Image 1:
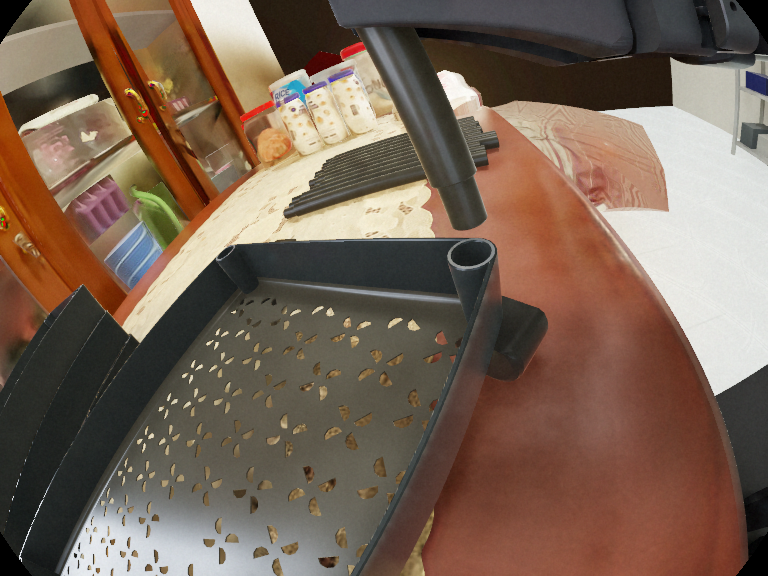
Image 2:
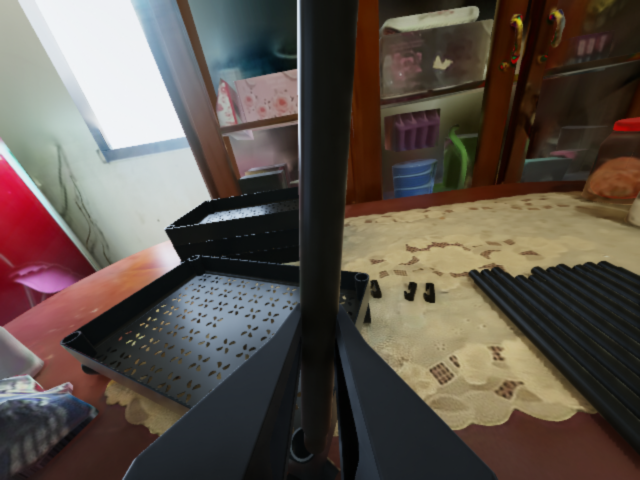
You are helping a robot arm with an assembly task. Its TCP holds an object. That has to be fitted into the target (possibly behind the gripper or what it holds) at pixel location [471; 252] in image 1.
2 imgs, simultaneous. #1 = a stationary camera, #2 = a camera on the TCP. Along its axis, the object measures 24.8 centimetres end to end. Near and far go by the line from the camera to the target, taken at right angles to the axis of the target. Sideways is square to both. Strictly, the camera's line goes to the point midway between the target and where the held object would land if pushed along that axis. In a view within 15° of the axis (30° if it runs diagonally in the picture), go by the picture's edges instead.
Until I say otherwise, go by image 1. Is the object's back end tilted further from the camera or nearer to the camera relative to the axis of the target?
further
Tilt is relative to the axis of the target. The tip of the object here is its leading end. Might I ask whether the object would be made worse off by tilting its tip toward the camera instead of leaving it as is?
Yes
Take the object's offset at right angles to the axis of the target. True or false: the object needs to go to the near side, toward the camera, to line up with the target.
True
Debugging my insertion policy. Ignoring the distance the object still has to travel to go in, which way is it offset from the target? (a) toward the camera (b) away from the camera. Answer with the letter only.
b
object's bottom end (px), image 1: [470, 222]
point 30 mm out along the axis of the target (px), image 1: [451, 175]
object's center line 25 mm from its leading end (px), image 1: [445, 157]
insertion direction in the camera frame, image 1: [0.34, 0.71, 0.62]
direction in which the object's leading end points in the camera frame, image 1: [0.42, 0.79, 0.45]
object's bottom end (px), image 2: [315, 440]
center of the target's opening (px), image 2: [303, 442]
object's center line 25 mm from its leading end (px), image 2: [316, 412]
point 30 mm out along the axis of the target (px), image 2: [294, 417]
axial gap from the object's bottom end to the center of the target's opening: 7 mm
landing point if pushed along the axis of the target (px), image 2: [317, 446]
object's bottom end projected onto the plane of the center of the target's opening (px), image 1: [473, 237]
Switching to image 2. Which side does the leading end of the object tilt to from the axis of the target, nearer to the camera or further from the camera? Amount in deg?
1° nearer
